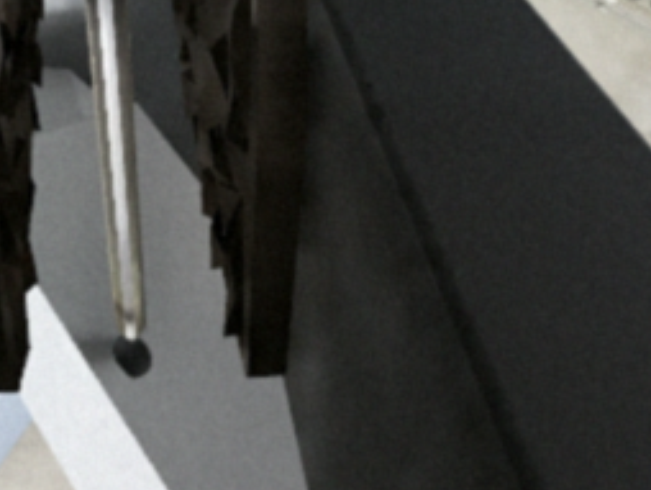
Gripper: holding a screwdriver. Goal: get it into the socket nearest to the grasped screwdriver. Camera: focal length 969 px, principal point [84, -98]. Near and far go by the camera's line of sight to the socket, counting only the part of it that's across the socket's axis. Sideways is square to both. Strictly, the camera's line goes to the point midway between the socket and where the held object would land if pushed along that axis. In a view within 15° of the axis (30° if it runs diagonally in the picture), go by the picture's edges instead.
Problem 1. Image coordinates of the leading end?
[132, 342]

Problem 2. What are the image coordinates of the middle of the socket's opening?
[132, 356]

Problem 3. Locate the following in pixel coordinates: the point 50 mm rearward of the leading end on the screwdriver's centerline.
[112, 86]

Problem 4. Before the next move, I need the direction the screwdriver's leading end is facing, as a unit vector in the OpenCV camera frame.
[0.07, 0.81, 0.59]

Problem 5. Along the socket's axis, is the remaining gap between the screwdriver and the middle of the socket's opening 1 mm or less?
Yes

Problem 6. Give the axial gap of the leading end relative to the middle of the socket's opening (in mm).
0.2 mm

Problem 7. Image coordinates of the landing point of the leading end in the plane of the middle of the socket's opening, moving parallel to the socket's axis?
[132, 342]

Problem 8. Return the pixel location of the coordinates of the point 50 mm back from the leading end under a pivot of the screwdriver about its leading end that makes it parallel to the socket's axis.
[321, 101]

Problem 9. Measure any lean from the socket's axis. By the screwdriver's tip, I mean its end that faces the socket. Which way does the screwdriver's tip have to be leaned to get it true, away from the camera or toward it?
Toward

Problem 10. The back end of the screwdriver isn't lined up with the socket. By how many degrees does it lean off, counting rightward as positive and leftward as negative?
-20°

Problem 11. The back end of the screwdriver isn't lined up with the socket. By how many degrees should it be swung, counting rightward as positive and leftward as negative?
+20°

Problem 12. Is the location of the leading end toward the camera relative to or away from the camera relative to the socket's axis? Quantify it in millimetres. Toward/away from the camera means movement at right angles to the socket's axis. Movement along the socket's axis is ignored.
Away, 1.6 mm

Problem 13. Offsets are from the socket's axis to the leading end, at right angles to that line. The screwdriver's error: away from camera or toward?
Away from the camera.

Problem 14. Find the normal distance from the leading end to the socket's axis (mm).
1.9 mm
